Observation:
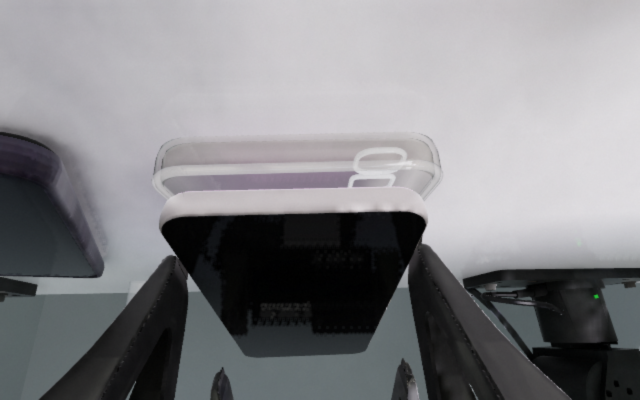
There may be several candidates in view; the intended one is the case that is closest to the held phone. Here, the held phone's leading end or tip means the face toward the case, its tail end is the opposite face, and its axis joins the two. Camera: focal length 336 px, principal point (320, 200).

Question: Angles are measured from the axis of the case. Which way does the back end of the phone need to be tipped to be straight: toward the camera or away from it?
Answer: The back end needs to be tipped away from the camera.
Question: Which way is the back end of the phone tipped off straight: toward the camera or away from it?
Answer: The back end is tipped toward the camera.
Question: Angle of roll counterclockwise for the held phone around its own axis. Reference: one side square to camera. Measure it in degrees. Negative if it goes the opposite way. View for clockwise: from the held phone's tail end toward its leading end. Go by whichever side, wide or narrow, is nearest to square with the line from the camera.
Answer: +1
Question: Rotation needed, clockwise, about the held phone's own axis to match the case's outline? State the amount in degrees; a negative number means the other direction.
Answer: -1
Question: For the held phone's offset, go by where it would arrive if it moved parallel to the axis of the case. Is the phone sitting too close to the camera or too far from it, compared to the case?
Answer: Too far
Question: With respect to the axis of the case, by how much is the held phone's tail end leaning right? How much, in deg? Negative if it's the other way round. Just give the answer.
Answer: 0
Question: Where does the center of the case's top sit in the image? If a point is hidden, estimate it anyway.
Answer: (305, 244)
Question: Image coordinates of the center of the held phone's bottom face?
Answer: (302, 293)
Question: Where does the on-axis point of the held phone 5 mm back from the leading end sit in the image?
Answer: (302, 305)
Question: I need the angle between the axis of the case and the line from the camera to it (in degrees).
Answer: 77
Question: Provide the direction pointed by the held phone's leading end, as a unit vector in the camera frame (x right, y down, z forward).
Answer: [-0.04, -0.79, 0.61]
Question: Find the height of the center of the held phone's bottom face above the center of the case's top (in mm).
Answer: 20.4
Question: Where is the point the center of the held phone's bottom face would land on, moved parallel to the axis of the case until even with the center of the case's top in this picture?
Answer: (301, 246)
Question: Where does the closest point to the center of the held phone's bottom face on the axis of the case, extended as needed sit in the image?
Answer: (306, 292)
